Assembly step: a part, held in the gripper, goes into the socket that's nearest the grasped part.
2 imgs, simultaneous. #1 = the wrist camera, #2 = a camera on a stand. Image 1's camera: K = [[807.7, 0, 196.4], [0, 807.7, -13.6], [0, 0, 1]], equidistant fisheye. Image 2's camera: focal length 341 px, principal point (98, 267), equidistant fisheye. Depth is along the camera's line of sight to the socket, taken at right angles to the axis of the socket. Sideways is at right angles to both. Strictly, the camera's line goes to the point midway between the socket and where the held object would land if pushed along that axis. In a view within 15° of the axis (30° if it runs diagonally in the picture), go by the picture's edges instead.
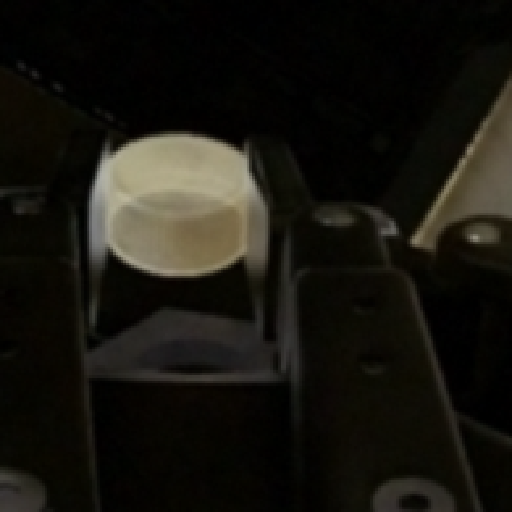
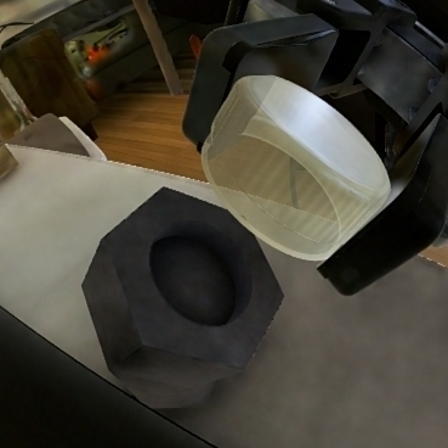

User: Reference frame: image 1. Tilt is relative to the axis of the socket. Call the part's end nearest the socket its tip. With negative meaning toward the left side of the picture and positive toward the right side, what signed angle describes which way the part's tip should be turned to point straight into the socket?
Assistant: +5°
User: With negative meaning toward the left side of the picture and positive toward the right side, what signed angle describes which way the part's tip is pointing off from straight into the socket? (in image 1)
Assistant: -5°
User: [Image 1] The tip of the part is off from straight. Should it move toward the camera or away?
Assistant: toward
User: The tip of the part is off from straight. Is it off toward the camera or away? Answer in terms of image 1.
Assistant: away
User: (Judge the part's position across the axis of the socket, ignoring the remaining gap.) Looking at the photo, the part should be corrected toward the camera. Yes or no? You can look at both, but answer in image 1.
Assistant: Yes
